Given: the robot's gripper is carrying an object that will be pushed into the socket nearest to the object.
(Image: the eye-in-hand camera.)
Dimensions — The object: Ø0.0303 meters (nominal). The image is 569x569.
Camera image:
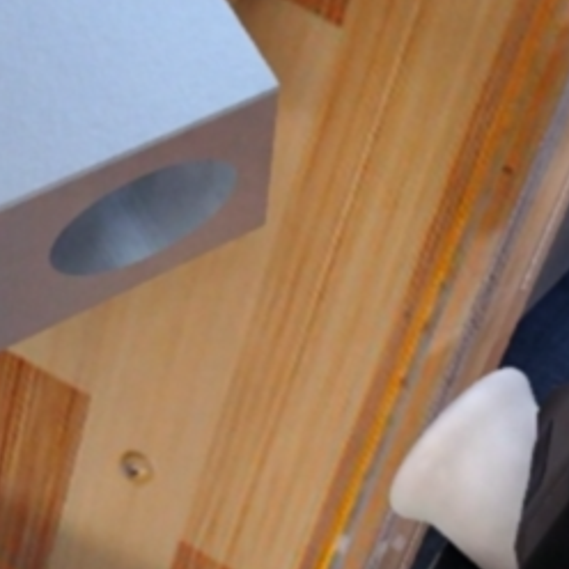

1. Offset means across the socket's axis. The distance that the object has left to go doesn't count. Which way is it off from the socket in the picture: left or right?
Right
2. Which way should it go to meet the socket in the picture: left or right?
Left
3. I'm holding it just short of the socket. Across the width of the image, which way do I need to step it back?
To the left.
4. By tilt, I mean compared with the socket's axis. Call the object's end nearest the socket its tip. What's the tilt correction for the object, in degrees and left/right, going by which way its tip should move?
15° right
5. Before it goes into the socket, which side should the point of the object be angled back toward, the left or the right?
It should be angled back toward the right.
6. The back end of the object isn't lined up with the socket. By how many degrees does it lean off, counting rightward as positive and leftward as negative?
+15°
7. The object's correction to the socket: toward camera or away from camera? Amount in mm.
Toward camera, 8.4 mm.
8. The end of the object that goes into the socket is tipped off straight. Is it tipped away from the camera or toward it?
away
